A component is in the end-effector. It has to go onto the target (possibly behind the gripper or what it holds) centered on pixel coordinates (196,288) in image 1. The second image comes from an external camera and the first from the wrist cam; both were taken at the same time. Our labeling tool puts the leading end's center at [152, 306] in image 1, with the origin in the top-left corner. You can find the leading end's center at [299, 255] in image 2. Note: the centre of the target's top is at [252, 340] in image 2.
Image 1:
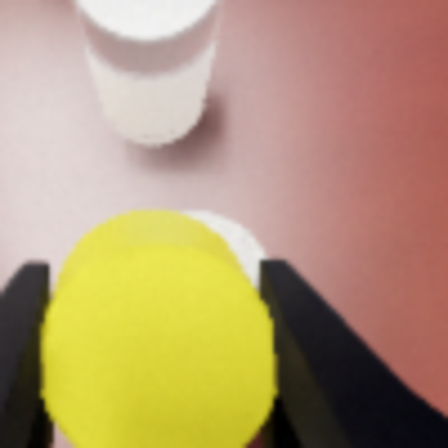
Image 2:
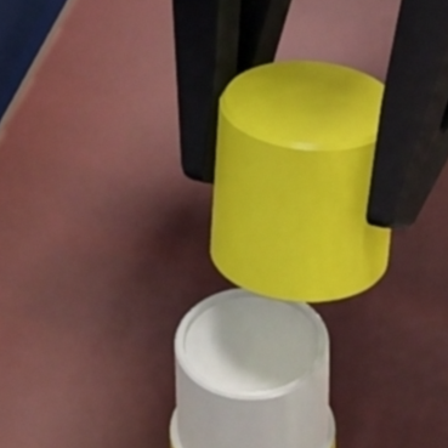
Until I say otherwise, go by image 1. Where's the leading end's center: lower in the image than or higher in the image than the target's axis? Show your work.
Leading end at [152, 306], target at [196, 288]
Gap along the axis ≈ 17.5 mm
Pushed straight on, it lands at [153, 307]
Its miss has a component of 18.2 px down in the image
Scale that way ≈ 7.03 px/mm
Offset = 18.2 / 7.03 = 2.6 mm
So: Lower
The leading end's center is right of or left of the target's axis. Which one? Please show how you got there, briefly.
Leading end at [152, 306], target at [196, 288]
Gap along the axis ≈ 17.5 mm
Pushed straight on, it lands at [153, 307]
Its miss has a component of 43.2 px left
Scale that way ≈ 6.96 px/mm
Offset = 43.2 / 6.96 = 6.2 mm
So: Left
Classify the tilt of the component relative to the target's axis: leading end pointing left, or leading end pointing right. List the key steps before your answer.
Leading end at [152, 306]
20 mm back along its center line: [156, 351]
If it were straight, that would be at [150, 305]
The difference has a component of 6.0 px right
At about 9.29 px/mm, that's 6.0 / 9.29 = 0.6 mm
Its rear end leans asin(0.6 / 20) = 2° that way, so its leading end points left
So: Left
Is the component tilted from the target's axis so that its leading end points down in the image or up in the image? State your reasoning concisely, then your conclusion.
Leading end at [152, 306]
20 mm back along its center line: [156, 351]
If it were straight, that would be at [150, 305]
The difference has a component of 46.6 px down in the image
At about 9.43 px/mm, that's 46.6 / 9.43 = 4.9 mm
Its rear end leans asin(4.9 / 20) = 14° that way, so its leading end points up in the image
So: Up
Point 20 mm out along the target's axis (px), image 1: [201, 285]
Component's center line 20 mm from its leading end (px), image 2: [308, 131]
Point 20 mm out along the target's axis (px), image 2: [251, 243]
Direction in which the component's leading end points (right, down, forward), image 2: [-0.09, 0.84, 0.53]
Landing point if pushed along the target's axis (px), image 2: [298, 340]
